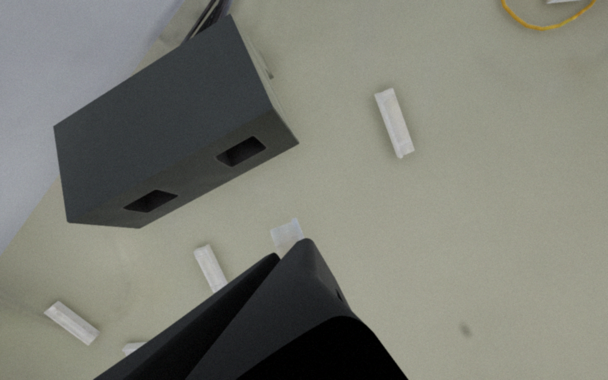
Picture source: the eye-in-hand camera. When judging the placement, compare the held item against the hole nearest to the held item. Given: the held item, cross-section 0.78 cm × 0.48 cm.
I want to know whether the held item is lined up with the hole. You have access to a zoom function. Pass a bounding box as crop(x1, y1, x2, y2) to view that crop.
crop(150, 80, 350, 280)
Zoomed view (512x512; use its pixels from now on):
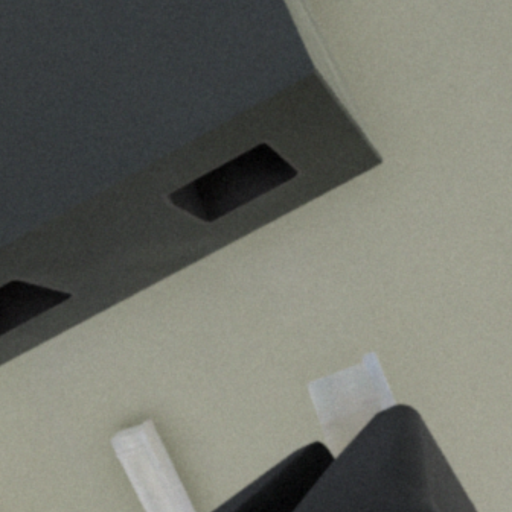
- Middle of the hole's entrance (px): (234,185)
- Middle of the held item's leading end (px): (340,369)
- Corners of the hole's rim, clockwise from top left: (162,198), (264,141), (300,174), (208,223)
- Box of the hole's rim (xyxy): [162, 141, 300, 223]
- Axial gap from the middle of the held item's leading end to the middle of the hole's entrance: 22.8 mm
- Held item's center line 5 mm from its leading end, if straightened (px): (358,412)
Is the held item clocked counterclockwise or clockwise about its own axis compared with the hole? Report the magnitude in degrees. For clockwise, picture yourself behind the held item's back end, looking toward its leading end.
18.7° clockwise
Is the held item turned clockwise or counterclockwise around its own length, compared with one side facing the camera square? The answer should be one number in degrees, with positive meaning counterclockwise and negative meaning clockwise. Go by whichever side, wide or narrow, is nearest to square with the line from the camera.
-2.7
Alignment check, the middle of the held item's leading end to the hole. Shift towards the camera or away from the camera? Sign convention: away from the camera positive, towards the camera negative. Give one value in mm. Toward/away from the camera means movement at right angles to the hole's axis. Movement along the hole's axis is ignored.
-3.9
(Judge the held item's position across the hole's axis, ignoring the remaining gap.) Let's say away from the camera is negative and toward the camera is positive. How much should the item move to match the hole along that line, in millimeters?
+3.9 mm
